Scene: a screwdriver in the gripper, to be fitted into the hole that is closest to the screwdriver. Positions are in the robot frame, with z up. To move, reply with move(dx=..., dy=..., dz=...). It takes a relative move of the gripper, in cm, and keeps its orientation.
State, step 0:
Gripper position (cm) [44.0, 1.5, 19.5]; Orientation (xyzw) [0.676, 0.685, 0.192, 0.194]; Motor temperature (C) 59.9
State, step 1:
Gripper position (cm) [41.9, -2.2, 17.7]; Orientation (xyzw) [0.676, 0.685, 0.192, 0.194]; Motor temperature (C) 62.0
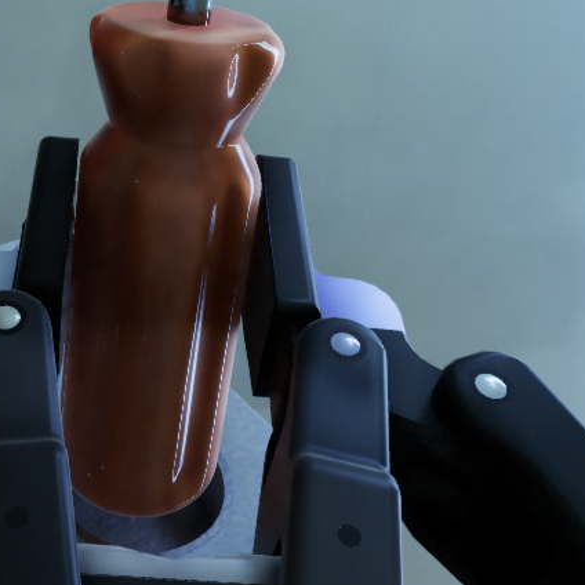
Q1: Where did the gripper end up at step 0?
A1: [44.0, 1.5, 19.5]
